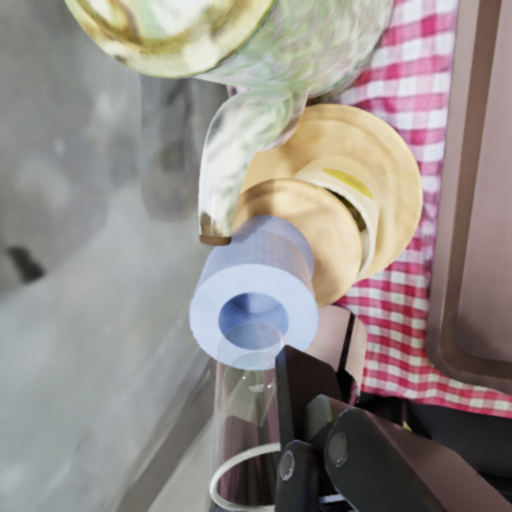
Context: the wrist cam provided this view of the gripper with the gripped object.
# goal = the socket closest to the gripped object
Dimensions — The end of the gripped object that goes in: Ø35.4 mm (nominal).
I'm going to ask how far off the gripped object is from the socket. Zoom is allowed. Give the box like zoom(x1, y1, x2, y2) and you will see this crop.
zoom(100, 232, 380, 512)
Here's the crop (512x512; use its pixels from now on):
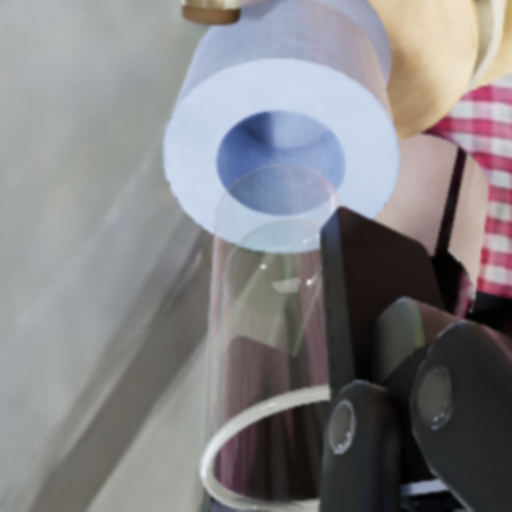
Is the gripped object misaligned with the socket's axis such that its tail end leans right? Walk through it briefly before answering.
Leading end at (277, 207)
50 mm back along its center line: (313, 421)
If it were straight, that would be at (264, 408)
The difference has a component of 50.0 px right
At about 5.83 px/mm, that's 50.0 / 5.83 = 8.6 mm
Its tail end leans asin(8.6 / 50) = 10° that way, so its leading end points left
So: Yes
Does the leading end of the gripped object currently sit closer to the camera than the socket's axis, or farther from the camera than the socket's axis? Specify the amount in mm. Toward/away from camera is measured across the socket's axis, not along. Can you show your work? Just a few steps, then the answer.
Leading end at (277, 207), socket at (280, 165)
Gap along the axis ≈ 20.2 mm
Pushed straight in, it lands at (280, 157)
Its miss has a component of 7.7 px closer to the camera
Scale that way ≈ 2.94 px/mm
Offset = 7.7 / 2.94 = 2.6 mm
So: 2.6 mm closer
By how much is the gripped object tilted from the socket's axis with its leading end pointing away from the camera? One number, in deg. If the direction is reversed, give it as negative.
-5
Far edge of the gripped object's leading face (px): (273, 249)
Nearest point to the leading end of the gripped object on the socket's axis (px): (278, 215)
